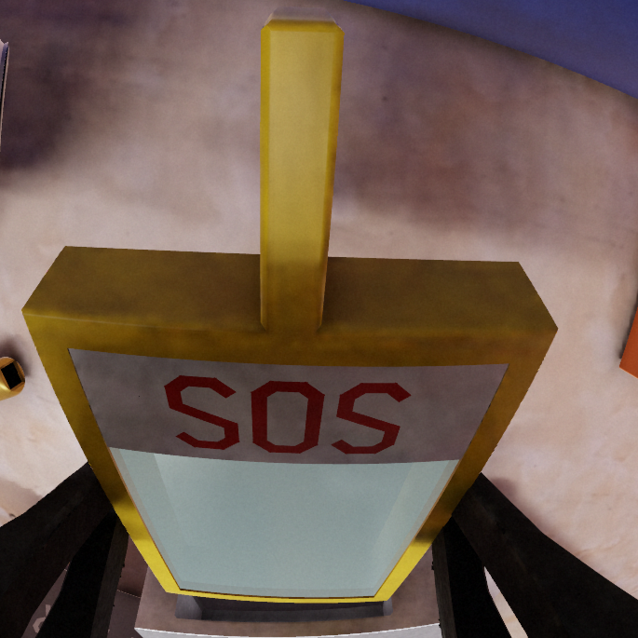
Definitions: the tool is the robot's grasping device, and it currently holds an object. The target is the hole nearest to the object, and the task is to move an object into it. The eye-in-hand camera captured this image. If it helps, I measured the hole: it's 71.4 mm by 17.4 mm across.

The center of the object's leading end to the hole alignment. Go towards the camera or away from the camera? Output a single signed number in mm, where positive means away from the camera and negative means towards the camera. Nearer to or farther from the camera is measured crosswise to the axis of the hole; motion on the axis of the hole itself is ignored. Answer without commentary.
-2.2

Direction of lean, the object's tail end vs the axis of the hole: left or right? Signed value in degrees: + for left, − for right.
-5.0

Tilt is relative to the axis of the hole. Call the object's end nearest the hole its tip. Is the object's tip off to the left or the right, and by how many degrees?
The left, 5.0°

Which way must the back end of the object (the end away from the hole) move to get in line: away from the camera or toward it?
Away from the camera

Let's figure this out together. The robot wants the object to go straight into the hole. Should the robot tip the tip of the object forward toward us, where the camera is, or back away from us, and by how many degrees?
Forward toward us, 9.4 degrees.

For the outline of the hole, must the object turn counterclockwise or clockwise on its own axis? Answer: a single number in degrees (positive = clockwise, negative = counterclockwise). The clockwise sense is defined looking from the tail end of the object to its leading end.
-0.9

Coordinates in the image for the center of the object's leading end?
(277, 580)

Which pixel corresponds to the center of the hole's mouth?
(282, 599)

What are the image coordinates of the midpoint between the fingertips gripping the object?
(282, 473)

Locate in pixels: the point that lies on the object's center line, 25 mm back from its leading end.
(278, 555)

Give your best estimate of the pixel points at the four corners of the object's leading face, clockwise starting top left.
(171, 549), (385, 557), (389, 601), (164, 592)

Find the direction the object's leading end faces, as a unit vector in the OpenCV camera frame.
[-0.02, 0.85, 0.52]

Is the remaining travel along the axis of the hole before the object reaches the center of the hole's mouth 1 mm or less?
No

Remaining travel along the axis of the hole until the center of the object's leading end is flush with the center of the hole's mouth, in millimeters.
12.1 mm

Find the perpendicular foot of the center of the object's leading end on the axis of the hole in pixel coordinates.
(278, 586)

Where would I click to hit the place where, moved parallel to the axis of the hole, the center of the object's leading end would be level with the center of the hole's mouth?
(281, 594)
